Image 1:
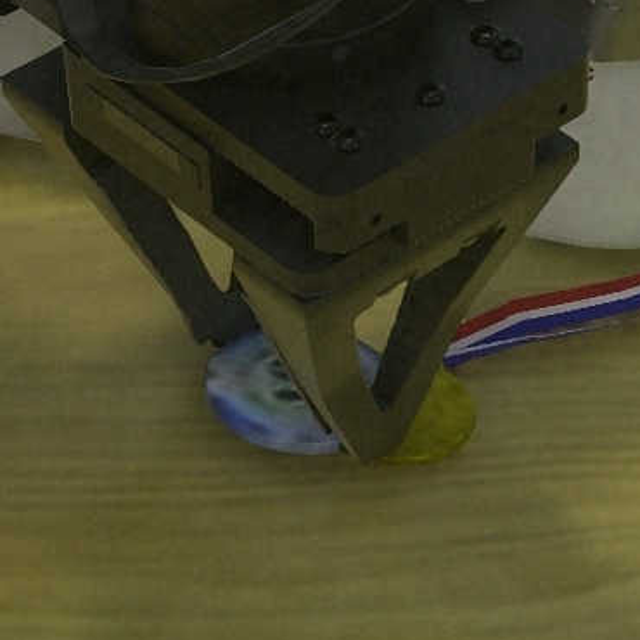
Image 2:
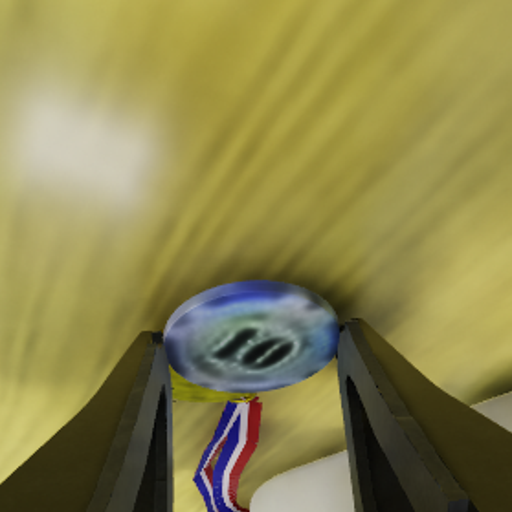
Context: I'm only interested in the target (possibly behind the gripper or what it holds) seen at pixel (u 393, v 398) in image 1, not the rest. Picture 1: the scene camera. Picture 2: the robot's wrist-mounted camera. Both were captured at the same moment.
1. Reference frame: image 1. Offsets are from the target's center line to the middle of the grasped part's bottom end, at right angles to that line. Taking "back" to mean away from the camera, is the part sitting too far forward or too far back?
too far forward

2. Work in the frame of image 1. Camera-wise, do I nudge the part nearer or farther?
farther

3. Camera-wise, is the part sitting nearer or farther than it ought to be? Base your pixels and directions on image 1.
nearer

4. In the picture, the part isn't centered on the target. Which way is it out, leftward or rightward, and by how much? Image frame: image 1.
Leftward, 19 mm

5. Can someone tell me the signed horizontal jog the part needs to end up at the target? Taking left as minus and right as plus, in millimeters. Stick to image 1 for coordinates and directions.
+19 mm

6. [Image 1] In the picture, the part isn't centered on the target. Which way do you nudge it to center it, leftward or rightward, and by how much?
Rightward, 19 mm
